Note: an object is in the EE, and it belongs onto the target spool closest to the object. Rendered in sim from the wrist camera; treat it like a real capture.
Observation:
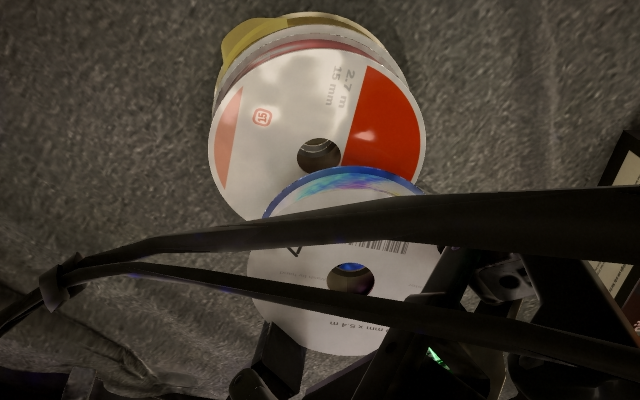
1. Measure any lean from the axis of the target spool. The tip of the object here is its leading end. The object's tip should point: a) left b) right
a

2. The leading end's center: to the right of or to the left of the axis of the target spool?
right

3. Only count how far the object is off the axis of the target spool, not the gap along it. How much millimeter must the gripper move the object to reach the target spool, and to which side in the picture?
5.3 mm to the left

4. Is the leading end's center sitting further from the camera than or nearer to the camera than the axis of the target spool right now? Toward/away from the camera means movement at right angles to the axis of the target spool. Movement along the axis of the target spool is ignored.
further

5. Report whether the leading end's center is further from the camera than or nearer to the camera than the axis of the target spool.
further

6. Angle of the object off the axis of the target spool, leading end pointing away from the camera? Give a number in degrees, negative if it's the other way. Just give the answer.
+7.3

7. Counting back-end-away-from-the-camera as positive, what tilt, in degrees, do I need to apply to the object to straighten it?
7.3 degrees
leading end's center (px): (350, 252)
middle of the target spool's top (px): (318, 158)
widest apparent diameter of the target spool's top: 219 px
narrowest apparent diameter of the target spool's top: 191 px
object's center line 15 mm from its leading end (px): (351, 274)
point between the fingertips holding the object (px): (362, 259)
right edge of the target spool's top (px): (426, 135)
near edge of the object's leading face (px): (334, 166)
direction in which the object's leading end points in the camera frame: [0.04, -0.48, 0.87]
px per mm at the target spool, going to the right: 2.2
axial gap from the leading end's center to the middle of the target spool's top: 33.7 mm
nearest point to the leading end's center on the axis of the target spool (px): (326, 201)
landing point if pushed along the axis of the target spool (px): (340, 207)
